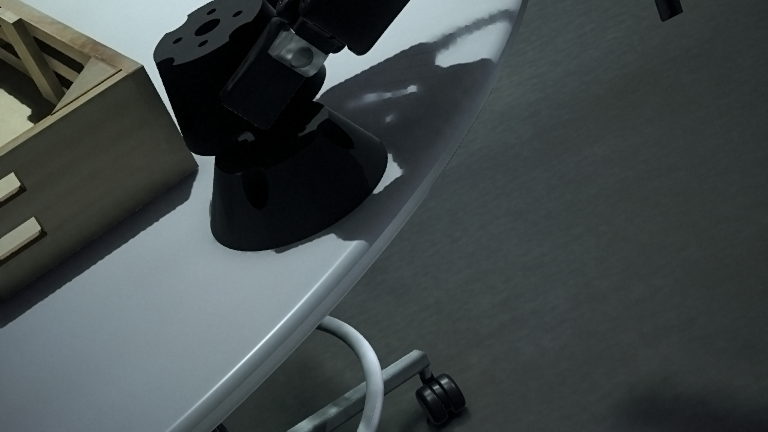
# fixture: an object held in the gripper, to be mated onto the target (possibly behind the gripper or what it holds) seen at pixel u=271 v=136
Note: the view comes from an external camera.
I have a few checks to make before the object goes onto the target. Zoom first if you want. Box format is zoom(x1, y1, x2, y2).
zoom(160, 0, 390, 230)
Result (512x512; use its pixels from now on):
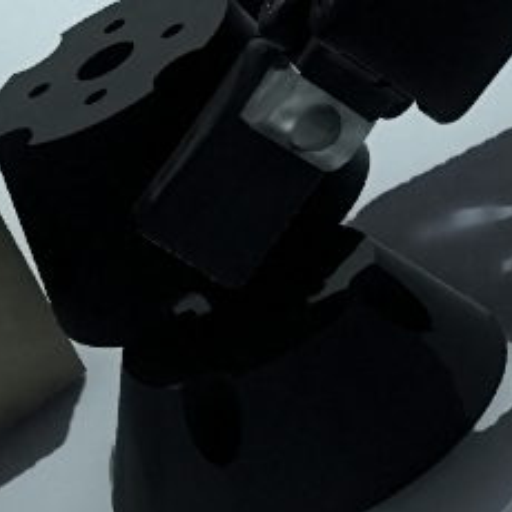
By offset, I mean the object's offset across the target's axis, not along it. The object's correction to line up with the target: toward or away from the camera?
Toward
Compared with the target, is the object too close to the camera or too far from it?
Too far
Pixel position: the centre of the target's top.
[247, 303]
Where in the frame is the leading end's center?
[212, 233]
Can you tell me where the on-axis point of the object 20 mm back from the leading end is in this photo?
[155, 142]
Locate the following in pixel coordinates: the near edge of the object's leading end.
[246, 300]
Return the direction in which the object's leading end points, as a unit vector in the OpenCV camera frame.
[0.44, 0.75, 0.50]
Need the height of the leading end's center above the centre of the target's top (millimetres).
3 mm
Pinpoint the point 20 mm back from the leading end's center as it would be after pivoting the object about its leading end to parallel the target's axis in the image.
[163, 138]
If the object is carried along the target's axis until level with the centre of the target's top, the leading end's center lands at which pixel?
[219, 247]
